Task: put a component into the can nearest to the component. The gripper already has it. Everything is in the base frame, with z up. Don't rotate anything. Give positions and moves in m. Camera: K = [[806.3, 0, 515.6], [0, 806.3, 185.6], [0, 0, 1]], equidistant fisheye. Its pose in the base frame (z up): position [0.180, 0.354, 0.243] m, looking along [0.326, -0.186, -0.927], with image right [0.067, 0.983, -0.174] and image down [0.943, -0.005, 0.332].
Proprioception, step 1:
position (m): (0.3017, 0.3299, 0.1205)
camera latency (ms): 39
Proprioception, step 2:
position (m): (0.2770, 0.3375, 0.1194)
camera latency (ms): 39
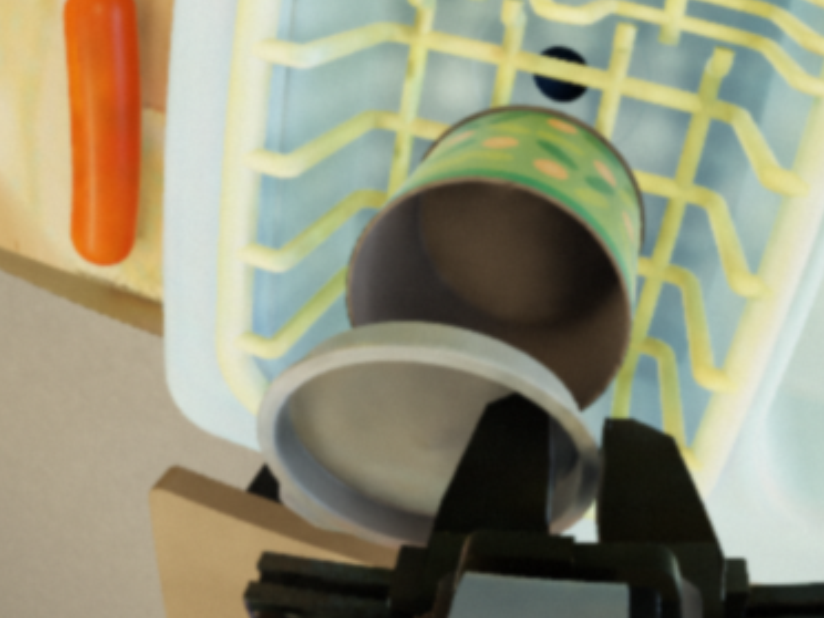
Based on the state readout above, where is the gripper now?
(0.2770, 0.3375, 0.1194)
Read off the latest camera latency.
39 ms
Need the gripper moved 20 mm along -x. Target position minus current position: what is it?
(-0.0200, 0.0000, 0.0000)
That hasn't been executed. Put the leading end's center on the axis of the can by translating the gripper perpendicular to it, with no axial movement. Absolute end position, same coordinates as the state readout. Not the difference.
(0.2656, 0.3431, 0.1194)
